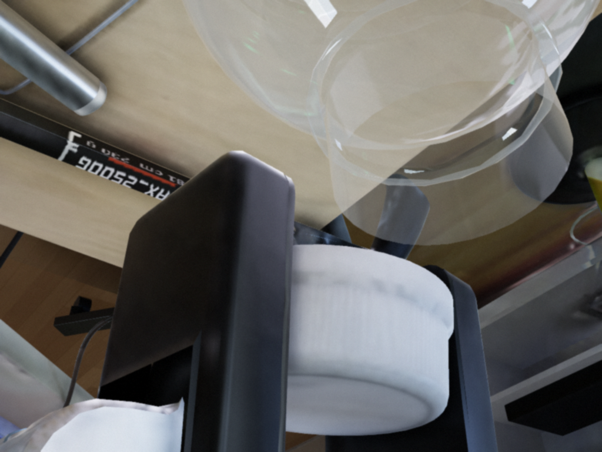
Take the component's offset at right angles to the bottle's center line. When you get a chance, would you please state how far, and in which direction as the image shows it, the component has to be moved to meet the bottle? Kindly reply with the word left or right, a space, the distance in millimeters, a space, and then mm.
right 14.9 mm
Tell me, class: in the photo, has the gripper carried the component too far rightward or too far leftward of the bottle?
It has carried it too far leftward.
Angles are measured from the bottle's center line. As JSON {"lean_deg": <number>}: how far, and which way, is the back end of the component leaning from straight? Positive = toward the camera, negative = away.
{"lean_deg": -7}
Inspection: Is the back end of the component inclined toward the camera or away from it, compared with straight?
The back end is inclined 7° away from the camera.
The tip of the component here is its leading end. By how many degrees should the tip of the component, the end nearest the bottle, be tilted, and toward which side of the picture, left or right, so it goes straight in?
8° to the left
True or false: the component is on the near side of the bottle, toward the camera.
False
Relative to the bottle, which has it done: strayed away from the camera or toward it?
away
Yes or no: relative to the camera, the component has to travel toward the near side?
Yes
